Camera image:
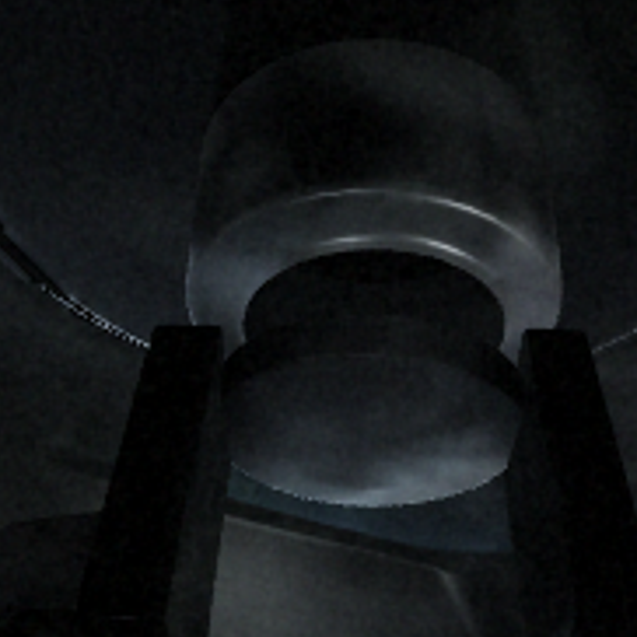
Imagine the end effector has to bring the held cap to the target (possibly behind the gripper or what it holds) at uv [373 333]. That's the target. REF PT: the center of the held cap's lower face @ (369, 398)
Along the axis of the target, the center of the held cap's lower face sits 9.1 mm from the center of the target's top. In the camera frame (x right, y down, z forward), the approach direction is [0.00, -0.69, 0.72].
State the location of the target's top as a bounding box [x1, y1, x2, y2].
[234, 244, 513, 403]
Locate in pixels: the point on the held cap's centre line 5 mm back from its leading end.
(369, 437)
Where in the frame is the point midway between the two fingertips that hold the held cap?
(369, 391)
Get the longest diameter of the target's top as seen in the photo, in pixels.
278
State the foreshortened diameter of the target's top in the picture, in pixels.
159
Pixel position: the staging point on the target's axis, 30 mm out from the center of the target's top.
(371, 572)
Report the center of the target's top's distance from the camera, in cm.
12.2 cm
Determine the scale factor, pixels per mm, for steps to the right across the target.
8.6
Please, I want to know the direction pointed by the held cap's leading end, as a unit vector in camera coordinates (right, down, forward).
[0.01, -0.70, 0.72]
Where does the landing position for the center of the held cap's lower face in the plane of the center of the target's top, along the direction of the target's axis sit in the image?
(370, 331)
